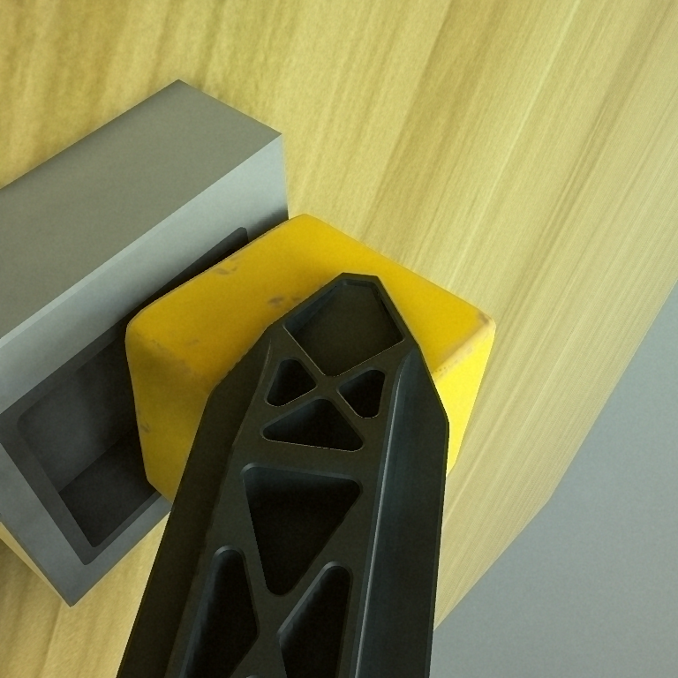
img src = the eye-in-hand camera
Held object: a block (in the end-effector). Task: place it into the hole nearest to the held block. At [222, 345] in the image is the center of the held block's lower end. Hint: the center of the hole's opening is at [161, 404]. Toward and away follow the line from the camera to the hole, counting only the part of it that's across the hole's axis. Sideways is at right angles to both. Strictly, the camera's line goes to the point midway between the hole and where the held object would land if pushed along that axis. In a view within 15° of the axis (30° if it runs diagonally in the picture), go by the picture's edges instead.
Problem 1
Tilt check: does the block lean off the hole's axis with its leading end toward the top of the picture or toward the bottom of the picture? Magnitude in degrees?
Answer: Up, 1 degree

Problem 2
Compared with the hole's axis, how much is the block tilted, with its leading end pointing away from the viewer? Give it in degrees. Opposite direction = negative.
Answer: 1

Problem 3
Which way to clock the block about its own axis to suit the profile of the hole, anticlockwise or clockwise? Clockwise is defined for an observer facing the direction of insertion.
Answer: Anticlockwise

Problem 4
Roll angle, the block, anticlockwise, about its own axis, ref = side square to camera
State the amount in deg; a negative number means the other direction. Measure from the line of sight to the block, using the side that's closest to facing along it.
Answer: -33

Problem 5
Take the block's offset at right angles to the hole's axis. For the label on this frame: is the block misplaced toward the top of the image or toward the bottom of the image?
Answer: Top

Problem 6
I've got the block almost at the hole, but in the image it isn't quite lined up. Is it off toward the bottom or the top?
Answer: top

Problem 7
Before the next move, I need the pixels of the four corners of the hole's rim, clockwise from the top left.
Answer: [12, 421], [235, 243], [258, 394], [93, 549]

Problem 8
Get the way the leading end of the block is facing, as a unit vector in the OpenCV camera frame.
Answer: [-0.76, -0.50, 0.41]

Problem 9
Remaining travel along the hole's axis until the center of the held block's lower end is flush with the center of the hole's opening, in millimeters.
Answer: 3 mm

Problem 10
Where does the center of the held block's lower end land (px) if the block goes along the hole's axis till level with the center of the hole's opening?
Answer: [208, 336]
